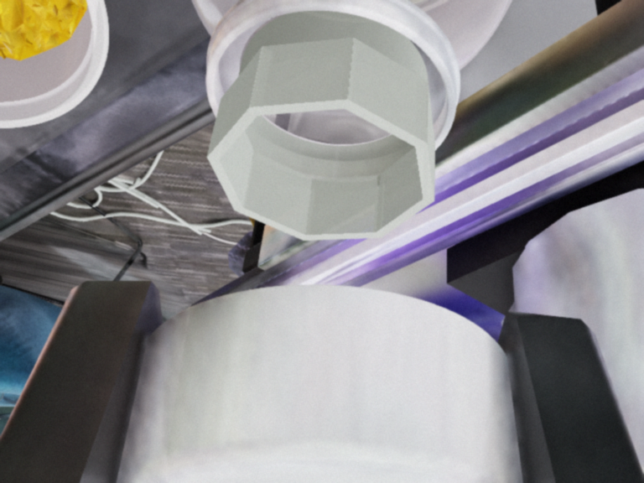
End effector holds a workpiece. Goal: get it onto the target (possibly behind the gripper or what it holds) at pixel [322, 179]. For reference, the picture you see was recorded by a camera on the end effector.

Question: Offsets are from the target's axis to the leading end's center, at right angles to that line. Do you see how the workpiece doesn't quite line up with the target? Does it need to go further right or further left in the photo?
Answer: It needs to go further left.
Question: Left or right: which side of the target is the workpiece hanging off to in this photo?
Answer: right
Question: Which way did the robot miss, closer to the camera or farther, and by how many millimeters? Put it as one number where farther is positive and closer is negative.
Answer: -7.0 mm
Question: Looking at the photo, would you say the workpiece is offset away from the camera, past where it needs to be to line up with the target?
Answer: No
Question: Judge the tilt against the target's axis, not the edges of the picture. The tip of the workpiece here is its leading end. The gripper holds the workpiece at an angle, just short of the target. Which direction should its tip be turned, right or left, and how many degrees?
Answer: Right, 4 degrees
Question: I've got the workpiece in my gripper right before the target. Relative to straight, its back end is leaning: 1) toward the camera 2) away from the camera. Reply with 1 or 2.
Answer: 1
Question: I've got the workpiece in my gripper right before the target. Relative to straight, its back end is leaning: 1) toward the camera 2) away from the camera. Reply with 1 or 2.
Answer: 1
